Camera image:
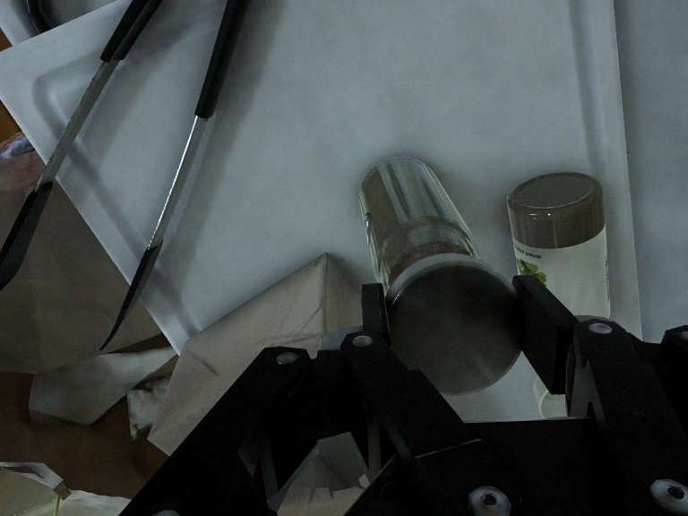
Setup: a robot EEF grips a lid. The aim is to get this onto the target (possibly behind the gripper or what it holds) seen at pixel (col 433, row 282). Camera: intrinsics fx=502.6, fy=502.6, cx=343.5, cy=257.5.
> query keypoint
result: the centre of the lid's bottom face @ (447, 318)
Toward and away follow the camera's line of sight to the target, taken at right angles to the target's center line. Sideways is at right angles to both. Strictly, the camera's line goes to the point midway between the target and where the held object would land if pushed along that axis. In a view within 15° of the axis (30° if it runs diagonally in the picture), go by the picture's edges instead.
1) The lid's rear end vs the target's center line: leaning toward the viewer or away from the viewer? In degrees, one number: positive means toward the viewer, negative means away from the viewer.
19
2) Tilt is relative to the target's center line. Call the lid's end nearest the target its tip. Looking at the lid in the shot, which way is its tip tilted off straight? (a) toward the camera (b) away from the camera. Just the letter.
b
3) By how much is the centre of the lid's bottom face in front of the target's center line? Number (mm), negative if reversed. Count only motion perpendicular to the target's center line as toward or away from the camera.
2
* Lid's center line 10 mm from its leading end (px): (453, 327)
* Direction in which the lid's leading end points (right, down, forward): [0.01, -0.18, 0.98]
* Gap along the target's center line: 26 mm
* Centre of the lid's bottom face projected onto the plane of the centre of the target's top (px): (431, 277)
